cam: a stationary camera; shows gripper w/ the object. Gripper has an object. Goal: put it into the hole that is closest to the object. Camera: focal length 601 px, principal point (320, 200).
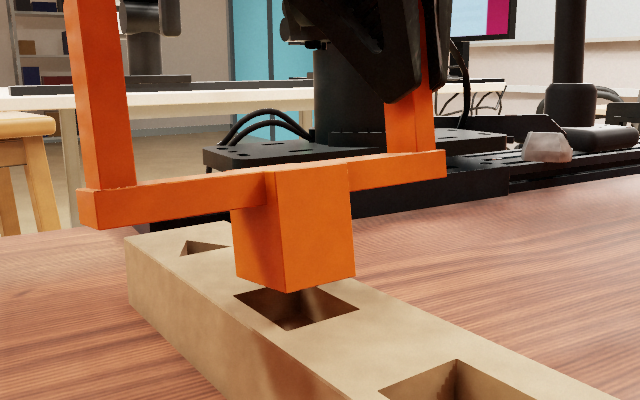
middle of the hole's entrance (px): (294, 302)
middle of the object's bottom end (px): (294, 276)
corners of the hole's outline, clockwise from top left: (232, 295), (300, 278), (360, 309), (286, 331)
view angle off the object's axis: 77°
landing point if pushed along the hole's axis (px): (294, 299)

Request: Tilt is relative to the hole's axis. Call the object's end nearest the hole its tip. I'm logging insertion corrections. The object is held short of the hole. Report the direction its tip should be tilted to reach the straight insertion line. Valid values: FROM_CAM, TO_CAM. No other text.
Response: FROM_CAM

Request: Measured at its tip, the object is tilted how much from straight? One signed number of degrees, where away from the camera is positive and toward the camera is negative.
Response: -7°

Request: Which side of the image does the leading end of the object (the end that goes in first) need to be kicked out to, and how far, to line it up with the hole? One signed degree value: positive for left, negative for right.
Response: 4°

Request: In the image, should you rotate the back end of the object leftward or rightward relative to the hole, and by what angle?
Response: Rightward, 4°
